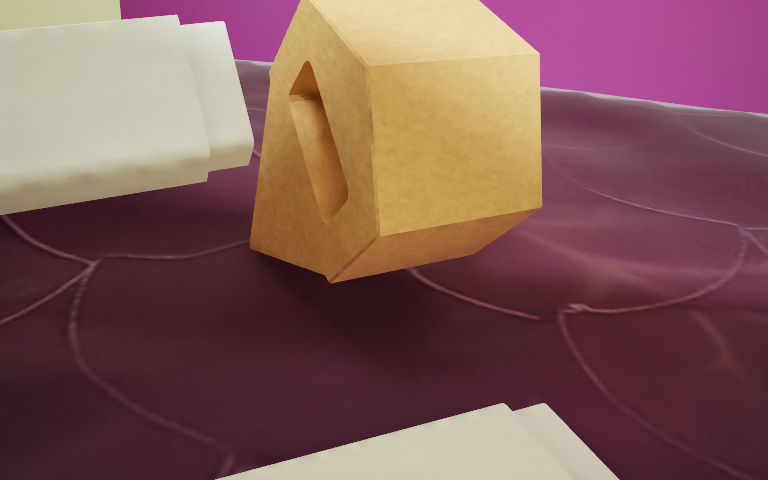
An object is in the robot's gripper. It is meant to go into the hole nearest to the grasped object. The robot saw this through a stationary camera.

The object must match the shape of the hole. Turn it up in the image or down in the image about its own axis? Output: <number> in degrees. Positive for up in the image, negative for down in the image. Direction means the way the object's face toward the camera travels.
1.5
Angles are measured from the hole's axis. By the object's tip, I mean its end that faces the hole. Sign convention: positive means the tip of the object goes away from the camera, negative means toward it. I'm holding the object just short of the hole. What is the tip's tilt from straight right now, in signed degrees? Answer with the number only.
-6.3
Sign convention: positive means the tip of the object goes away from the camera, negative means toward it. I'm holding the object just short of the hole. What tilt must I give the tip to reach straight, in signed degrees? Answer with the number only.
6.3
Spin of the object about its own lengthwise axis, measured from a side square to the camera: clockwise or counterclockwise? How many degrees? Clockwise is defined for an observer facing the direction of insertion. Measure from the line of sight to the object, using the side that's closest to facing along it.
counterclockwise, 25.9°
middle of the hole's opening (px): [316, 143]
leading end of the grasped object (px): [235, 94]
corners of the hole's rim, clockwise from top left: [308, 54], [350, 196], [324, 228], [286, 97]
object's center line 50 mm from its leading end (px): [21, 121]
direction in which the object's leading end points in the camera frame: [0.93, -0.19, 0.32]
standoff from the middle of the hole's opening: 19.2 mm
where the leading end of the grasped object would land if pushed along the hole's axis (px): [307, 88]
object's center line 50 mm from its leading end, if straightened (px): [18, 112]
